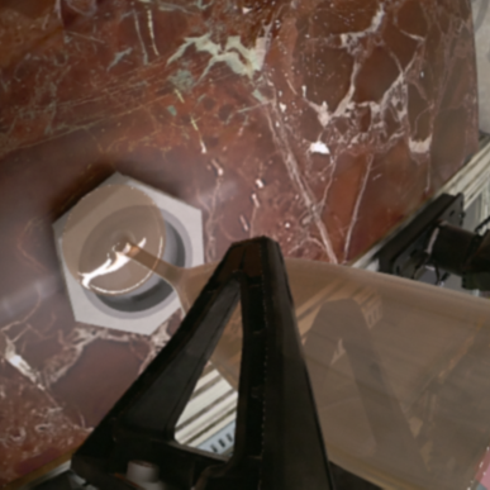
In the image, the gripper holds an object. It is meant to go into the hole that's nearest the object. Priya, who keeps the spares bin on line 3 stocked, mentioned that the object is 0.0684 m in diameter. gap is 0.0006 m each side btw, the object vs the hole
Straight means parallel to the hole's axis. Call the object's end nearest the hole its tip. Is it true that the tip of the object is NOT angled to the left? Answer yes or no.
no
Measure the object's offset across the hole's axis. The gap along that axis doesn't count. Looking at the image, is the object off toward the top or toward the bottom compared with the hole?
It's off toward the top of the image.
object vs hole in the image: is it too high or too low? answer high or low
high
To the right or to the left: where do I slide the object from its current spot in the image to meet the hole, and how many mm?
To the right, 13.9 mm
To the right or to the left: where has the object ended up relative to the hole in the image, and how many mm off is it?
To the left, 13.9 mm
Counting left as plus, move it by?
-13.9 mm
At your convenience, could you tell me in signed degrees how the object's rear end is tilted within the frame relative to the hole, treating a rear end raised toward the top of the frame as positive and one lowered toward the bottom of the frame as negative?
+5°
